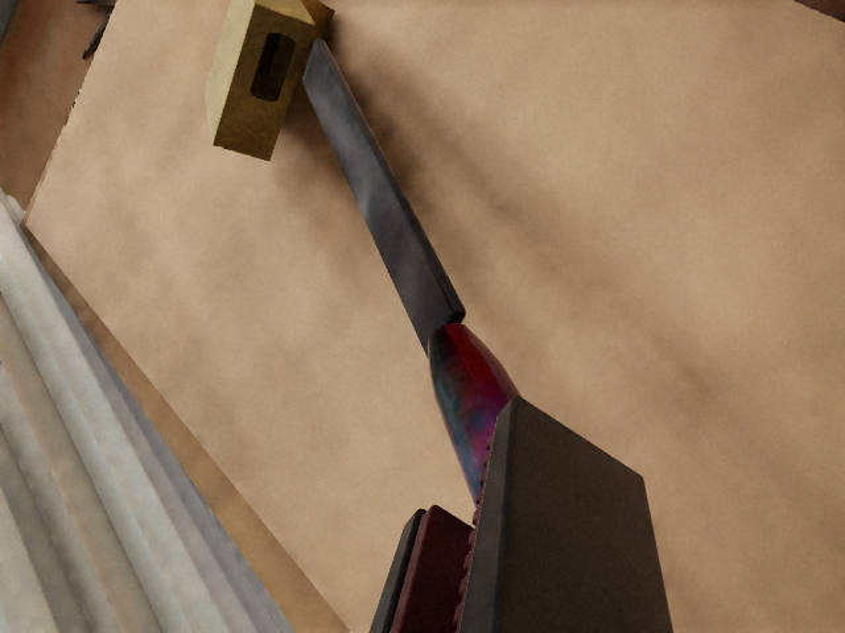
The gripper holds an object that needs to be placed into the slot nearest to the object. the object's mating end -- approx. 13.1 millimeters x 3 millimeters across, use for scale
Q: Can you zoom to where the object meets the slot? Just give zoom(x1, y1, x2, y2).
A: zoom(250, 0, 440, 190)
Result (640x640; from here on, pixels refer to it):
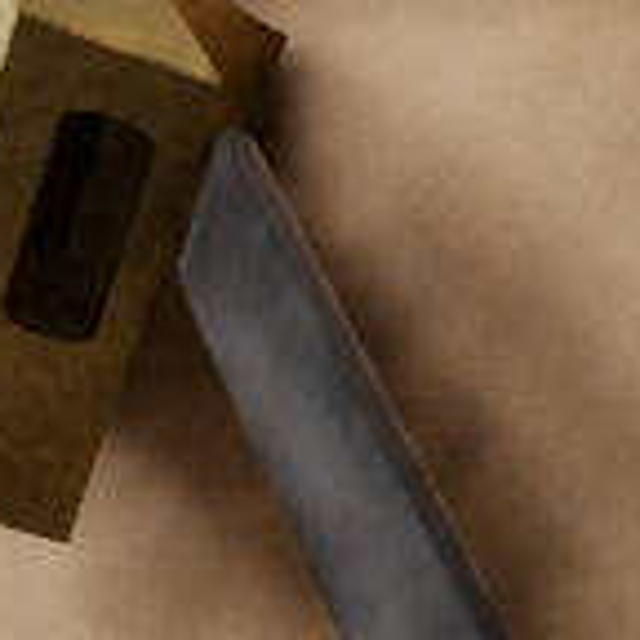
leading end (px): (211, 205)
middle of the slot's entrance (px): (78, 229)
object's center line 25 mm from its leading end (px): (296, 377)
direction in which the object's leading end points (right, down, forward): [-0.33, -0.69, 0.65]
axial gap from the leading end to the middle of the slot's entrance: 3 mm
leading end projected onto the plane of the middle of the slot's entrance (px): (206, 195)
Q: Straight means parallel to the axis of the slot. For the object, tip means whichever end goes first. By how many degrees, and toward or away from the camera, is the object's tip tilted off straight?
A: 13 degrees, toward the camera.
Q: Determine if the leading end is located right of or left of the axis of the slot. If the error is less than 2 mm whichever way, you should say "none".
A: right
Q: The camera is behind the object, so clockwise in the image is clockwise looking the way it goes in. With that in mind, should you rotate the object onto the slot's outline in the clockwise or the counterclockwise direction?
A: Rotate it in the clockwise direction.
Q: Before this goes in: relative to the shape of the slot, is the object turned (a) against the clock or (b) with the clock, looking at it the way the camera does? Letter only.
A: a
